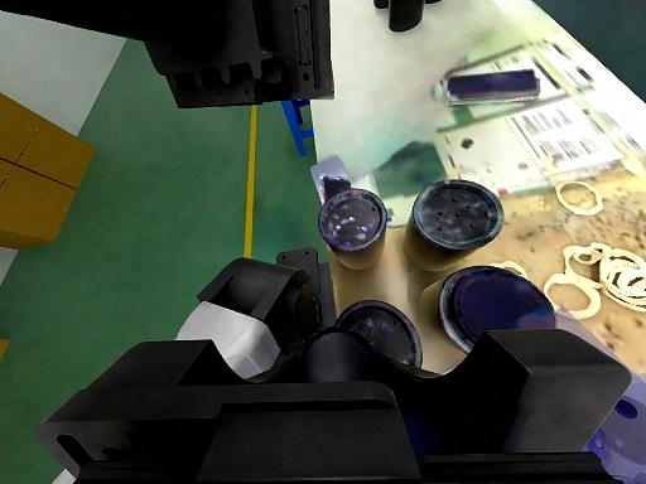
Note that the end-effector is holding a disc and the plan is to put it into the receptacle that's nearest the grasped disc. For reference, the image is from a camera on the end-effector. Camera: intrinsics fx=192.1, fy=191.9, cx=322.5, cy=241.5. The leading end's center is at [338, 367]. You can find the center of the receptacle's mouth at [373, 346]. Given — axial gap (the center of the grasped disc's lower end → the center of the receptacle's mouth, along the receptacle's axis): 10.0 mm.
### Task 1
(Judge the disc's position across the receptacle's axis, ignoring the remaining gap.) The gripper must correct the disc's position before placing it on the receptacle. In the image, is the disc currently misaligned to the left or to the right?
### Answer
To the left
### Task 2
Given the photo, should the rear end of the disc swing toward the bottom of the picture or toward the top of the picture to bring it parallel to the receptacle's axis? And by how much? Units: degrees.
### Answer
down, 1°
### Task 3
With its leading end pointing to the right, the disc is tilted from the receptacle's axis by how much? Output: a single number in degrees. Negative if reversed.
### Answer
-13
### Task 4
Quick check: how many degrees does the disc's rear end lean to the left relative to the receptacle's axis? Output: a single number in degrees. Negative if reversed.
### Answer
-13
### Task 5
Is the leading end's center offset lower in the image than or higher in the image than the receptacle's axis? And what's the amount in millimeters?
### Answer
lower, 14.2 mm
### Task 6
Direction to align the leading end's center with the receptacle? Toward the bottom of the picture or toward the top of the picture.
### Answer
up
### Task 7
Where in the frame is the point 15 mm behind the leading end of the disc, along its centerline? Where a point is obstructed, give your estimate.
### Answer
[338, 372]
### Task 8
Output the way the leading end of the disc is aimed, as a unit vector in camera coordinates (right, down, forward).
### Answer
[0.04, 0.37, 0.93]
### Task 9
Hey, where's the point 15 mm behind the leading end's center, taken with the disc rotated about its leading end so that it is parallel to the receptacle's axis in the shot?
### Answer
[334, 372]
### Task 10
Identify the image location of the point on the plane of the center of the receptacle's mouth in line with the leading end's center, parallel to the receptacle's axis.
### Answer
[340, 364]
